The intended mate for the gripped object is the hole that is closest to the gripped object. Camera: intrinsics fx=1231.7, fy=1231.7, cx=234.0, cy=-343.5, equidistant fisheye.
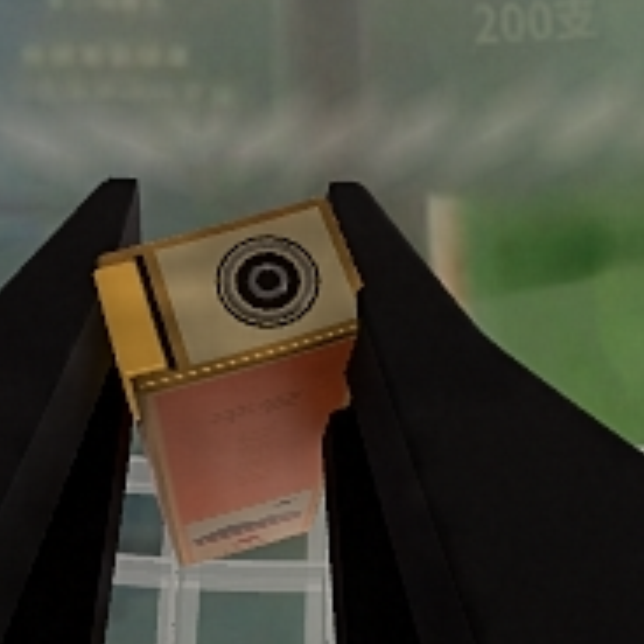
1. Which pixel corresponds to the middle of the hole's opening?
(254, 514)

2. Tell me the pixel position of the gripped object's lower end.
(233, 511)

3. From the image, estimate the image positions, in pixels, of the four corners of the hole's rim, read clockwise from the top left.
(184, 466), (326, 468), (327, 560), (180, 559)

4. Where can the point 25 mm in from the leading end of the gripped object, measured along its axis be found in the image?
(233, 468)

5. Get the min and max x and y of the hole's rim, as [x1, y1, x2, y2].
[180, 466, 327, 560]

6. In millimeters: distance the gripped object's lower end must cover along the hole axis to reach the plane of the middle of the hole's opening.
Hard to tell when looking along the axis: roughly 0 to 6 mm. A look from the side would help.

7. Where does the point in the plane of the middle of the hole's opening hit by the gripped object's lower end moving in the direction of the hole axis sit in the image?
(233, 512)

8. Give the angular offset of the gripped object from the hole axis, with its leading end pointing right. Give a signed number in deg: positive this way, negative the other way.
-1

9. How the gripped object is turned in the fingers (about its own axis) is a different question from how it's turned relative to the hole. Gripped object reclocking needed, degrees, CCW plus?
-19°

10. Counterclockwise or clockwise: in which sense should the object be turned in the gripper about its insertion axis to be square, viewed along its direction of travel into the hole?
Clockwise

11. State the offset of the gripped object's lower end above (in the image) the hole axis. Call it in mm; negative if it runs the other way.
0

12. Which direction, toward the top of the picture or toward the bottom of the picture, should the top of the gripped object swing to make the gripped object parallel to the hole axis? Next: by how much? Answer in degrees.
Up, 1°

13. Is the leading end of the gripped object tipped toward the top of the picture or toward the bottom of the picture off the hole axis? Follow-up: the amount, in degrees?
Up, 1°

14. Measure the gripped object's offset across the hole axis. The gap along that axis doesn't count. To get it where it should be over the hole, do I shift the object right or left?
right

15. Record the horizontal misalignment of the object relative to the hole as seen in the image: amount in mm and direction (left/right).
3 mm left

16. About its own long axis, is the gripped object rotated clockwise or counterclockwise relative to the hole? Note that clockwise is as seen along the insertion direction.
Counterclockwise
